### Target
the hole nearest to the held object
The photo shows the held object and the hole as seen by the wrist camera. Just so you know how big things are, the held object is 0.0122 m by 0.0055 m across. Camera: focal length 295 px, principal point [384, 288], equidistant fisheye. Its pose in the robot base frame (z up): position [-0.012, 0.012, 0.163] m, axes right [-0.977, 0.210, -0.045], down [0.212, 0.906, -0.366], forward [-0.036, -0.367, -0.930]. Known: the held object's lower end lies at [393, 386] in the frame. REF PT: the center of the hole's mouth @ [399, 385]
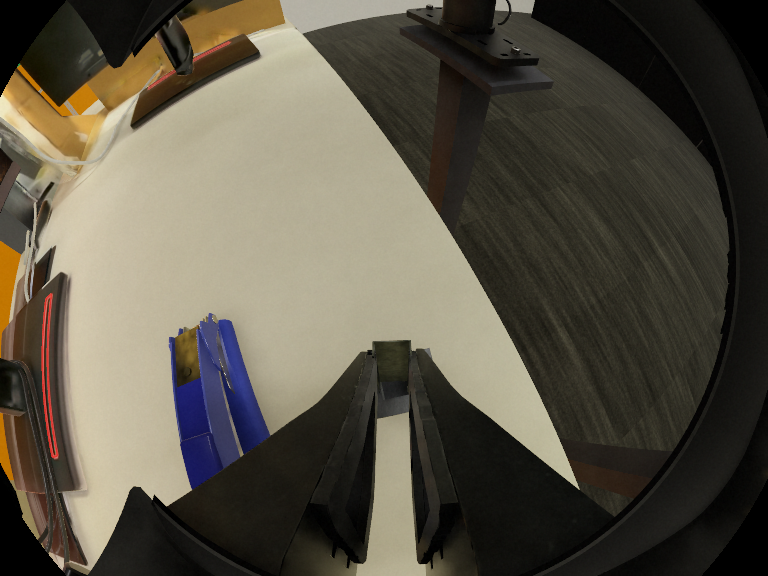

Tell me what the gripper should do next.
Tilt the held object's top 18° toward the bottom of the picture, pivoting on its bottom. Twist it 11° anticlockwise, as seen from its top. Move the held object 2.2 mm to the right. Then slide it straight in.
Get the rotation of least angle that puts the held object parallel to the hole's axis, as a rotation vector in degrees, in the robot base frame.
[-18, 4, 0]
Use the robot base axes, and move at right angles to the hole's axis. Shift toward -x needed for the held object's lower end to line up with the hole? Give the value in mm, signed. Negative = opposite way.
+2.2
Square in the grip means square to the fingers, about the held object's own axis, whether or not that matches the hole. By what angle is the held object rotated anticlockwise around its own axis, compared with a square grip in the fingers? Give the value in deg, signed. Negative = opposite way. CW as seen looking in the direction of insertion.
+1
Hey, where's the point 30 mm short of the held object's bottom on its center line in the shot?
[392, 353]
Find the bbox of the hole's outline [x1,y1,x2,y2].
[378, 371, 419, 400]
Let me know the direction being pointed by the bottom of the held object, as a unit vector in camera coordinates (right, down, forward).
[0.05, 0.64, 0.77]
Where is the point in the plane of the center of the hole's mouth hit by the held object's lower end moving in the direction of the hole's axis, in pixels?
[394, 387]
